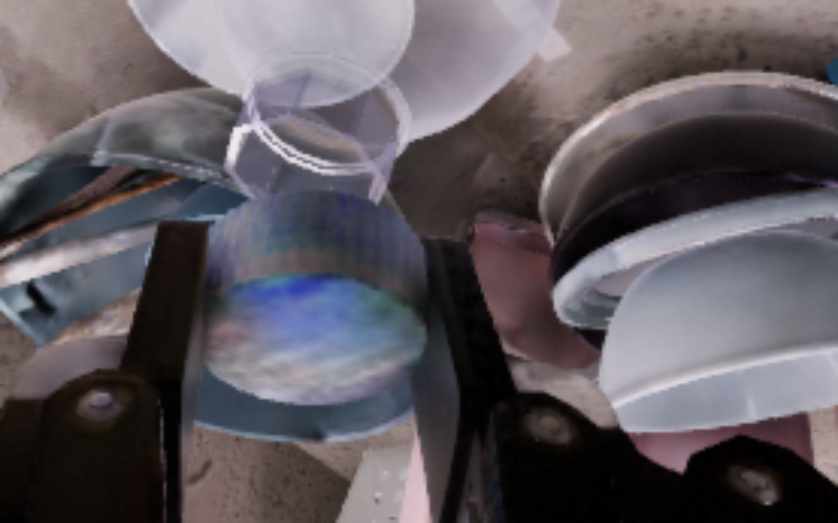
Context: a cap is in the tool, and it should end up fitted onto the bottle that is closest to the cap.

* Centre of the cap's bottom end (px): [312, 263]
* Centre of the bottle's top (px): [303, 175]
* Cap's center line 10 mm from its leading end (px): [311, 321]
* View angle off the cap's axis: 52.3°
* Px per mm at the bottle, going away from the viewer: 3.9
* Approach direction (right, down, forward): [0.25, -0.70, 0.67]
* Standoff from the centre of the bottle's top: 17 mm
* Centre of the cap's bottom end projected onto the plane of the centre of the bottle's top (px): [340, 176]
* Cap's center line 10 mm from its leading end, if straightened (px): [293, 320]
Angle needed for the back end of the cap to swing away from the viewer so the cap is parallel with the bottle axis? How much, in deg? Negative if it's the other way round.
5.5
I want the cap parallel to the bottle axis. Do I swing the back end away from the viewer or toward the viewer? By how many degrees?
5.5° away
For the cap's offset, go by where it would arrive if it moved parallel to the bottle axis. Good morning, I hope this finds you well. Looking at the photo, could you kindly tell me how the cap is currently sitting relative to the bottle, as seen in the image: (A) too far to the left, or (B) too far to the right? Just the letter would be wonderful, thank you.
B
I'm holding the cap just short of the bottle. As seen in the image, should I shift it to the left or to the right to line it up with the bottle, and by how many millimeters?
To the left, 6 mm
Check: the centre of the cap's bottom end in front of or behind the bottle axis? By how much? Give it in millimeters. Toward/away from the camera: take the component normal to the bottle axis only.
3 mm in front
